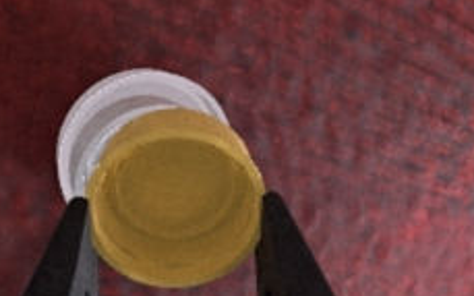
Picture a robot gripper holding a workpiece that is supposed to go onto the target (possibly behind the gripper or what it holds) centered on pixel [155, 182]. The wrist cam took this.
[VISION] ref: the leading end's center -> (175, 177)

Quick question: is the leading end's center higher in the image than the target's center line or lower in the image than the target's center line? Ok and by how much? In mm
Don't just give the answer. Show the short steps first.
Leading end at (175, 177), target at (155, 182)
Gap along the axis ≈ 13.6 mm
Pushed straight on, it lands at (155, 155)
Its miss has a component of 27.4 px up in the image
Scale that way ≈ 4.34 px/mm
Offset = 27.4 / 4.34 = 6.3 mm
So: higher, 6.3 mm

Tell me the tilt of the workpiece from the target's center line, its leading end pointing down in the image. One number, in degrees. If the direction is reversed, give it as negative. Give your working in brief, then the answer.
Leading end at (175, 177)
10 mm back along its center line: (176, 204)
If it were straight, that would be at (193, 197)
The difference has a component of 5.2 px down in the image
At about 5.15 px/mm, that's 5.2 / 5.15 = 1.0 mm
Its tail end leans asin(1.0 / 10) = 6° that way, so its leading end points up in the image
So: -6

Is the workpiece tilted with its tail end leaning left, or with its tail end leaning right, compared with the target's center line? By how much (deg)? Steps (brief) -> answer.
Leading end at (175, 177)
10 mm back along its center line: (176, 204)
If it were straight, that would be at (193, 197)
The difference has a component of 16.7 px left
At about 5.38 px/mm, that's 16.7 / 5.38 = 3.1 mm
Its tail end leans asin(3.1 / 10) = 18° that way, so its leading end points right
So: left, 18°

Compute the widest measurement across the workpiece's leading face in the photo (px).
155 px

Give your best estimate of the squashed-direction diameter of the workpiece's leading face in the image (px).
136 px

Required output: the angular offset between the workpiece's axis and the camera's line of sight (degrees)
28°

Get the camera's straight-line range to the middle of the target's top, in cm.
13.0 cm
